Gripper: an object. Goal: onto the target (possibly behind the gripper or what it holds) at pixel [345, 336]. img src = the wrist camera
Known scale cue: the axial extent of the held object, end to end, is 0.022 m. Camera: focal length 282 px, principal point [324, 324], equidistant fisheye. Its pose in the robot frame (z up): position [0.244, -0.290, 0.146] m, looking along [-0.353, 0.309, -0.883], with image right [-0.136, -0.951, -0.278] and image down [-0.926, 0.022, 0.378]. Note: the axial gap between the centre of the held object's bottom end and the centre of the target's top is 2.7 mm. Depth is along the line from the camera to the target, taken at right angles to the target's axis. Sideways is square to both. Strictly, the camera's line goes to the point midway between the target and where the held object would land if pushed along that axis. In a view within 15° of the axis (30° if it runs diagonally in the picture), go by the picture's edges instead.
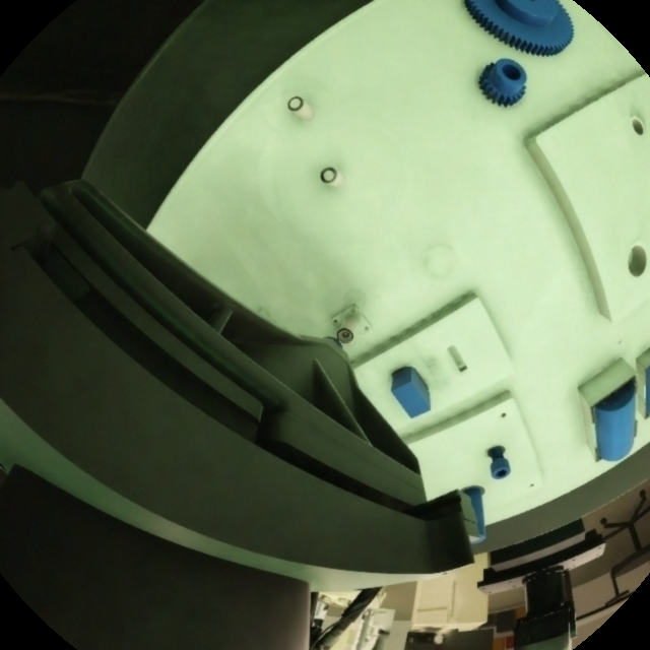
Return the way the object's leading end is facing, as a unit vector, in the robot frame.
[-0.10, 0.05, -0.99]

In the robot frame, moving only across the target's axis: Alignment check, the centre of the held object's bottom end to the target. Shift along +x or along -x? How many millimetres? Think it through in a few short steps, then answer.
Move right ≈ 3.6 mm, along [-0.54, -0.84, 0.00]
Move to the far side ≈ -9.5 mm, along [-0.84, 0.54, 0.00]
x: 3.6 × -0.54 + -9.5 × -0.84 = 6.0 mm
So: +x, 6.0 mm

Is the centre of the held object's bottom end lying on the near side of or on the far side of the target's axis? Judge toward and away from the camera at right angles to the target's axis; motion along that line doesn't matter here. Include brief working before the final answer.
Leading end at [329, 349], target at [345, 336]
Gap along the axis ≈ 2.7 mm
Pushed straight on, it lands at [330, 347]
Its miss has a component of 16.5 px to the far side
Scale that way ≈ 1.73 px/mm
Offset = 16.5 / 1.73 = 9.5 mm
So: far side

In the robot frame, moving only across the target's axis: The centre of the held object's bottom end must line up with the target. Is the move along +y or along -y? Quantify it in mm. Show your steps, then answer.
Move right ≈ 3.6 mm, along [-0.54, -0.84, 0.00]
Move to the far side ≈ -9.5 mm, along [-0.84, 0.54, 0.00]
y: 3.6 × -0.84 + -9.5 × 0.54 = -8.2 mm
So: -y, 8.2 mm

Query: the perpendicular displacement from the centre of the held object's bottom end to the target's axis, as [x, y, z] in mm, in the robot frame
[6.1, -8.2, 0.0]
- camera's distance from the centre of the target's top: 14.0 cm
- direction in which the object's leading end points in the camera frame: [0.24, -0.28, 0.93]
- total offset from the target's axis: 10.2 mm
